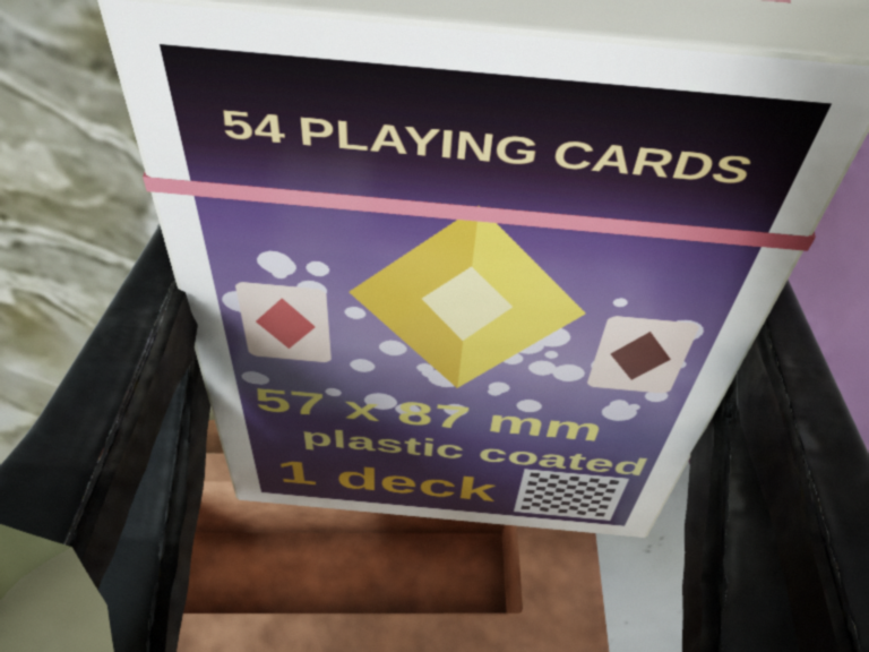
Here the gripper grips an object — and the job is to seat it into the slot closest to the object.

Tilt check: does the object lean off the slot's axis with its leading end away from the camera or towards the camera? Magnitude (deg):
away, 1°

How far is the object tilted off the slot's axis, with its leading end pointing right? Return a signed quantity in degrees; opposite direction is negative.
0

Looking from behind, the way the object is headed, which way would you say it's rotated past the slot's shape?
Clockwise.

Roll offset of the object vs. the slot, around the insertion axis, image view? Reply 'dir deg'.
cw 6

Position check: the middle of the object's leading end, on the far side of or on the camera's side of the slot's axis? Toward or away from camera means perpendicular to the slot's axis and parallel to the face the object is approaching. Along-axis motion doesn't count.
camera's side

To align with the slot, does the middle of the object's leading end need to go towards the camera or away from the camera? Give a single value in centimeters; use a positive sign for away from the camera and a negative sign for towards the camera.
+0.09
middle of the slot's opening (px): (334, 545)
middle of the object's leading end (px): (445, 460)
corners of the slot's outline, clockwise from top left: (157, 481), (514, 483), (523, 613), (137, 613)
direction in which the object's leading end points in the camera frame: [-0.04, 0.55, 0.83]
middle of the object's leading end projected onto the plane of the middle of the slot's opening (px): (434, 551)
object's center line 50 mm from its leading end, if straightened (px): (472, 249)
